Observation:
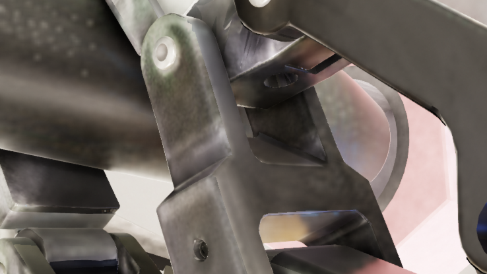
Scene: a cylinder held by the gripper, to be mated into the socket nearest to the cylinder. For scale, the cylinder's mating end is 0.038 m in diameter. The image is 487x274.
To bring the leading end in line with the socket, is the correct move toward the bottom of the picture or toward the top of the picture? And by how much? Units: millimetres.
Down, 2.5 mm

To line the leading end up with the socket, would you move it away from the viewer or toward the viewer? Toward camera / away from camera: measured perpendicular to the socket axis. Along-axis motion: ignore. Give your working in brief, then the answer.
Leading end at [356, 145], socket at [338, 150]
Gap along the axis ≈ 4.3 mm
Pushed straight in, it lands at [366, 148]
Its miss has a component of 26.3 px toward the viewer
Scale that way ≈ 2.7 px/mm
Offset = 26.3 / 2.7 = 9.7 mm
Final answer: Away

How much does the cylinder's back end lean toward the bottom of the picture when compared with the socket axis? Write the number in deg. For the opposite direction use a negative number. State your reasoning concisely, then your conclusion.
Leading end at [356, 145]
50 mm back along its center line: [208, 98]
If it were straight, that would be at [207, 102]
The difference has a component of 3.7 px toward the top of the picture
At about 4.64 px/mm, that's 3.7 / 4.64 = 0.8 mm
Its back end leans asin(0.8 / 50) = 1° that way, so its leading end points toward the bottom of the picture
Final answer: -1
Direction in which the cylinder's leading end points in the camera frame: [0.66, 0.22, 0.72]
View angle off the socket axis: 43°
